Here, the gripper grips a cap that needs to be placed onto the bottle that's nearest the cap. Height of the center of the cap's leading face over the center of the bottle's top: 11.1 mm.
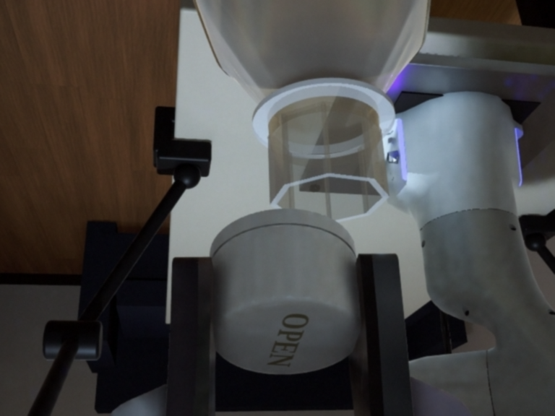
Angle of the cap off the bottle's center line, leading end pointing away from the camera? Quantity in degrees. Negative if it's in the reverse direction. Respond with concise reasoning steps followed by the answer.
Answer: If it were straight, the cap would be seen about 70° from end-on
It's seen about 52° from end-on
Its tail end leans 70 - 52 = 18° toward the camera, so its leading end points away from the camera
Answer: +18
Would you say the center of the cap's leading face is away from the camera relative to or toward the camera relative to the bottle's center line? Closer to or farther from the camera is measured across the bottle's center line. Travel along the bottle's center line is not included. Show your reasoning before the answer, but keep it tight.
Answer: Leading end at (282, 255), bottle at (328, 200)
Gap along the axis ≈ 11.1 mm
Pushed straight on, it lands at (280, 208)
Its miss has a component of 5.0 px away from the camera
Scale that way ≈ 1.91 px/mm
Offset = 5.0 / 1.91 = 2.6 mm
Answer: Away
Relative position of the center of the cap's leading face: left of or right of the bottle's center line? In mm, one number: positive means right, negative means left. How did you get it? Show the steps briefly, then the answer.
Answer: Leading end at (282, 255), bottle at (328, 200)
Gap along the axis ≈ 11.1 mm
Pushed straight on, it lands at (280, 208)
Its miss has a component of 48.8 px left
Scale that way ≈ 4.55 px/mm
Offset = 48.8 / 4.55 = 10.7 mm
Answer: -10.7
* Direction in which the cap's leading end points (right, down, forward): [-0.04, -0.74, 0.67]
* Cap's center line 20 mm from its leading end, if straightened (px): (286, 348)
